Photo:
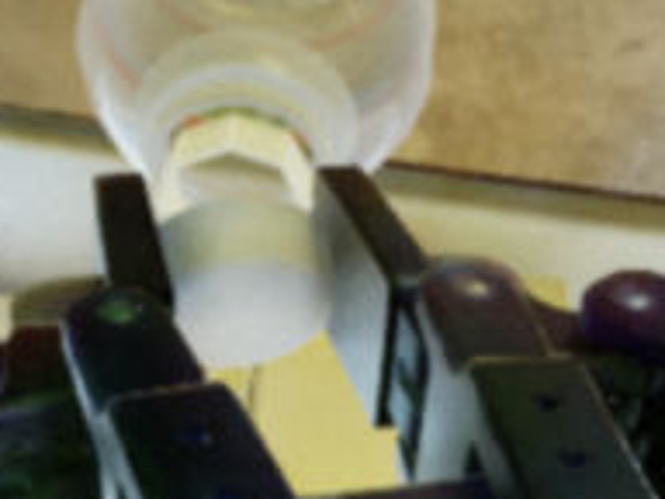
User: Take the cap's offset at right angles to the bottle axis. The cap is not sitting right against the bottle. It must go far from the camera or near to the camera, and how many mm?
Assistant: Near to the camera, by 3.5 mm.

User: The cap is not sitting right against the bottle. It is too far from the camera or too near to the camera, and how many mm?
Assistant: Too far from the camera, by 3.5 mm.

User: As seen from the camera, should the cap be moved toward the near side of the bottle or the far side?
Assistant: near

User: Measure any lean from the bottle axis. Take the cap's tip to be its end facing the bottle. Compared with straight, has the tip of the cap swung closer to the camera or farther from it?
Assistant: closer

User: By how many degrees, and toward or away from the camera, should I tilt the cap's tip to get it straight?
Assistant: 11 degrees, away from the camera.

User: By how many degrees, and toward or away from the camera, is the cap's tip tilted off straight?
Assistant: 11 degrees, toward the camera.

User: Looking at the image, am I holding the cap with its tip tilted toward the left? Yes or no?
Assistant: Yes

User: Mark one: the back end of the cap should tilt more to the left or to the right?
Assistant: left
